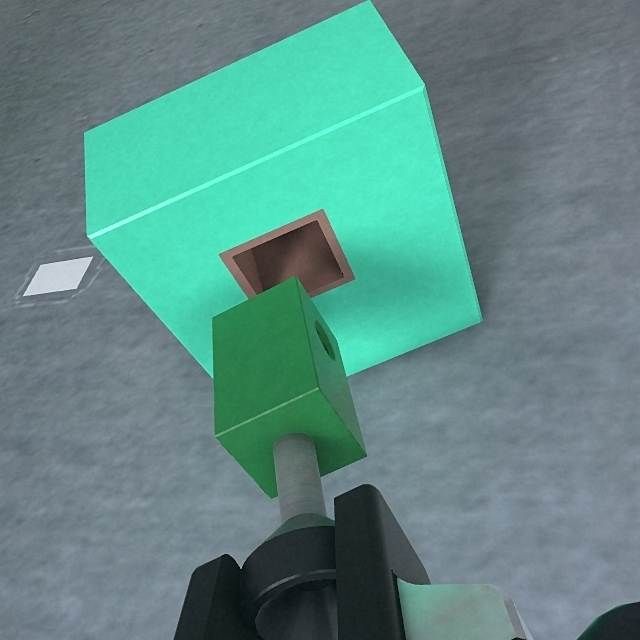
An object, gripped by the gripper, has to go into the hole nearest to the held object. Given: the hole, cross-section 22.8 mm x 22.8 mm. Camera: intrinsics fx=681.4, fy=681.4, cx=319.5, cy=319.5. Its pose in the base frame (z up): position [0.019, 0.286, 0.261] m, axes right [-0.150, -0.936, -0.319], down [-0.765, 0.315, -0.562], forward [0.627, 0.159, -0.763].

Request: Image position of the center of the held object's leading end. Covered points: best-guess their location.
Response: (276, 329)

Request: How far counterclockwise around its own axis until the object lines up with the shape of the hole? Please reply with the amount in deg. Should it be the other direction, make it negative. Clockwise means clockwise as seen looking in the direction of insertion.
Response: -5

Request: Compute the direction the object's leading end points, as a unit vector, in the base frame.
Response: [0.97, 0.07, -0.23]

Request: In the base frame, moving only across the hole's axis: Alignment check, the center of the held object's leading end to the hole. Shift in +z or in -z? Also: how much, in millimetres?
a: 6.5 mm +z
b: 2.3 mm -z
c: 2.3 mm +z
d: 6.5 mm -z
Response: b

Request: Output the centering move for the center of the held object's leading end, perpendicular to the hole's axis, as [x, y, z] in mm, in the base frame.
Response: [0.7, -7.2, -2.3]

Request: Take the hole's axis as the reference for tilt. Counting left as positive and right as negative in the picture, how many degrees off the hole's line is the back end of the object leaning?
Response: 3°

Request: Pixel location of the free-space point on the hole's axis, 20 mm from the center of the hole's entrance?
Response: (308, 325)

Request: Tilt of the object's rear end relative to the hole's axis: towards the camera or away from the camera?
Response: towards

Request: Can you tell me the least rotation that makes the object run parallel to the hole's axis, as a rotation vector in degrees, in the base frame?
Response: [1, -14, 1]

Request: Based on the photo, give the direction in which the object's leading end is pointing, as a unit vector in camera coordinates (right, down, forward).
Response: [-0.14, -0.59, 0.80]

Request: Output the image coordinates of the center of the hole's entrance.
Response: (290, 267)

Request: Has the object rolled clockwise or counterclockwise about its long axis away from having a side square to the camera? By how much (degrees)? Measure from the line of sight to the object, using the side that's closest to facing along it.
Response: 22 degrees counterclockwise

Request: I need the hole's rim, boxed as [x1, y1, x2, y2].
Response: [231, 219, 344, 310]

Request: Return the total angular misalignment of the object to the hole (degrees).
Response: 14
